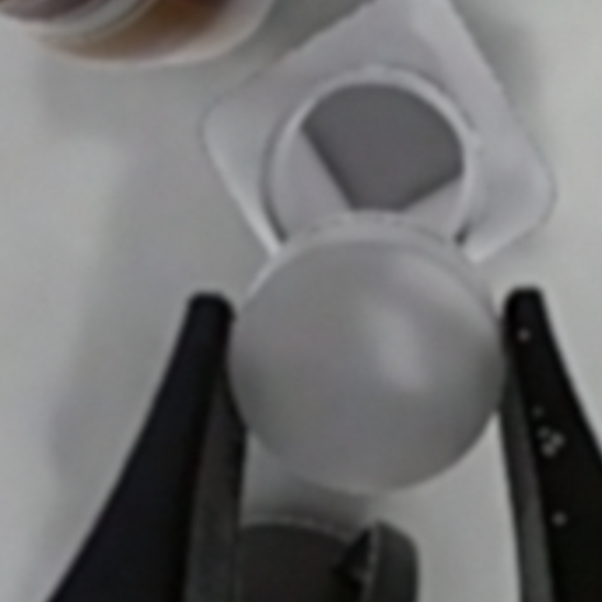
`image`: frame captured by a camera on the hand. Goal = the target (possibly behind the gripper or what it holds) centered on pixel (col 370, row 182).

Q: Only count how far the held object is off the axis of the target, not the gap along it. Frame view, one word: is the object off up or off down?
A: down
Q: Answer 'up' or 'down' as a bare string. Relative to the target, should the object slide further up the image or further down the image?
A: up
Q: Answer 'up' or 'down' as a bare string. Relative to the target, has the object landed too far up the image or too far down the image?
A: down
